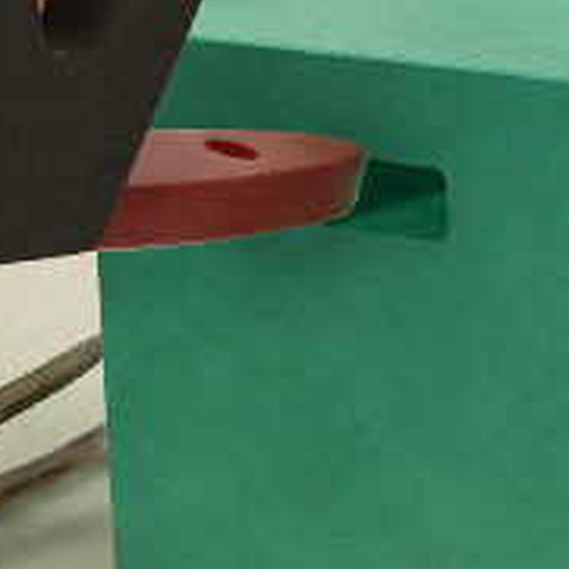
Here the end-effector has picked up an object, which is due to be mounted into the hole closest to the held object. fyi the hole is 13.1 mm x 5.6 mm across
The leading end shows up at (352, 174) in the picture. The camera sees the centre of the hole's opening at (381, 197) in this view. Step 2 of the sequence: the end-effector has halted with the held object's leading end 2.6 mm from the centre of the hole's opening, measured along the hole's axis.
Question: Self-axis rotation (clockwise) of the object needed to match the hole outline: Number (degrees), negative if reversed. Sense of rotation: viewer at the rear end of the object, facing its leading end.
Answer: -14.1
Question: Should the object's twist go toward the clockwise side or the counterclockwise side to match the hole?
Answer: counterclockwise
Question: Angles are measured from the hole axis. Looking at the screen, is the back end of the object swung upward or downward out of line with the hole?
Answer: upward
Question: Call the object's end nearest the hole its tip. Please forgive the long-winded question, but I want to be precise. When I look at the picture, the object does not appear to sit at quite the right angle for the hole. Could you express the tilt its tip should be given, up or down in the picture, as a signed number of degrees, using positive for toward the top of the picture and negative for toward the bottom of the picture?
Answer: +7.7°
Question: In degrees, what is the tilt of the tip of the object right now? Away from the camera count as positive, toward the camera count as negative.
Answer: +2.9°
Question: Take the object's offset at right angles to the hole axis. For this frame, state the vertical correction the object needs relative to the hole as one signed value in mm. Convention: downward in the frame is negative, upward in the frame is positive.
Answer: -2.3 mm
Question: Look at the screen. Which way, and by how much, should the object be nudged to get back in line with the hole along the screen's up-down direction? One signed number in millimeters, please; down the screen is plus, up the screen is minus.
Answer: +2.3 mm
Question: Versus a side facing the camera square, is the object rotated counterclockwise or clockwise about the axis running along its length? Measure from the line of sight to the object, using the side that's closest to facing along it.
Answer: Clockwise
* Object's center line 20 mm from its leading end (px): (173, 184)
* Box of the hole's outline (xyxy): [314, 152, 449, 242]
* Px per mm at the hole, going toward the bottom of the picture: 13.3
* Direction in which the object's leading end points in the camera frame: [0.62, -0.04, 0.78]
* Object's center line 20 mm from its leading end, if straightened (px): (171, 223)
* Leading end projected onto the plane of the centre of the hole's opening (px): (375, 167)
